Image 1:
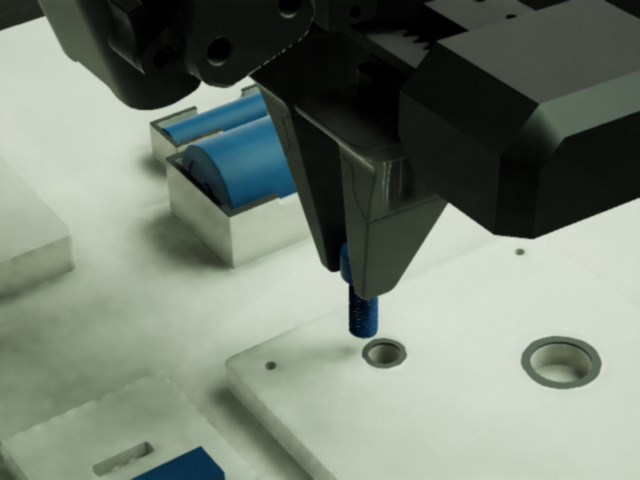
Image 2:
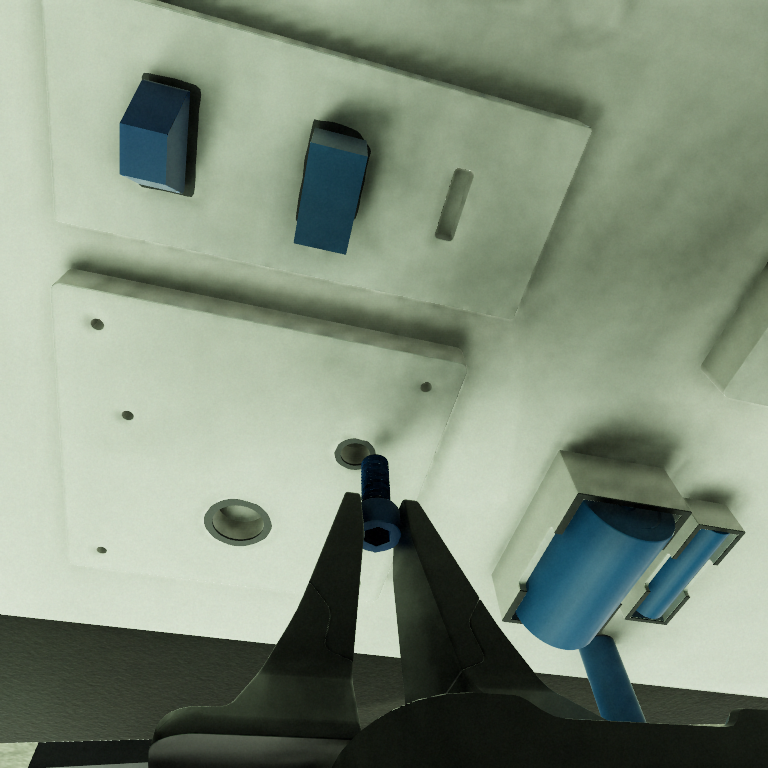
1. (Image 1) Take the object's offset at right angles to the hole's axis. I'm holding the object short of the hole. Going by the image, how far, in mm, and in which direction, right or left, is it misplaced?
6 mm, left
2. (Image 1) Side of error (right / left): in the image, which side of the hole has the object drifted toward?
Left
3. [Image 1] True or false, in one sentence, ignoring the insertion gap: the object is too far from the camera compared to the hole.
True, it is too far from the camera.
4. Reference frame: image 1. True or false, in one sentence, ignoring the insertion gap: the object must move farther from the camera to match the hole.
False, it must not move farther from the camera.
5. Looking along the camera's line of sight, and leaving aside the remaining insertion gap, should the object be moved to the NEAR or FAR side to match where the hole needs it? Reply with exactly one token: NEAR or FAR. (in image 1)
NEAR
